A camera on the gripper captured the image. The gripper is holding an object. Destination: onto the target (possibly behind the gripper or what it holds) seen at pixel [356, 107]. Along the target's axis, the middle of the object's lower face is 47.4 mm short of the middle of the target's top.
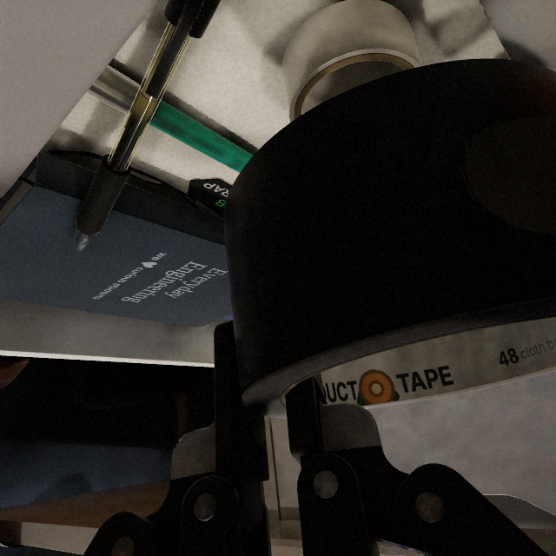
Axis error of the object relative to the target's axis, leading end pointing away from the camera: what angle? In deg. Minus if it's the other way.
2.7
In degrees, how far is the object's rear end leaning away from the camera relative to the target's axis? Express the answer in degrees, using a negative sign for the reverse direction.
-2.7
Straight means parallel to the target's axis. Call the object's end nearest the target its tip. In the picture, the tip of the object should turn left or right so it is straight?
right
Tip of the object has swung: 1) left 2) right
1
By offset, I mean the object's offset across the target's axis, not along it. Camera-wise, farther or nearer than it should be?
Nearer
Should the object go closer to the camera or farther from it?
Farther
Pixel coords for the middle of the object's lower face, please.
(393, 204)
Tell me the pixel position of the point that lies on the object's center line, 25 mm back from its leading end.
(417, 283)
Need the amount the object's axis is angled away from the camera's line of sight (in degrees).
60.5
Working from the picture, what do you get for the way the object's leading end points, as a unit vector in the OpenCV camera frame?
[-0.15, -0.90, 0.40]
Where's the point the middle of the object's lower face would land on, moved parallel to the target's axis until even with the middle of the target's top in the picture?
(363, 77)
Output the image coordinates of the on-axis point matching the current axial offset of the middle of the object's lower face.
(383, 225)
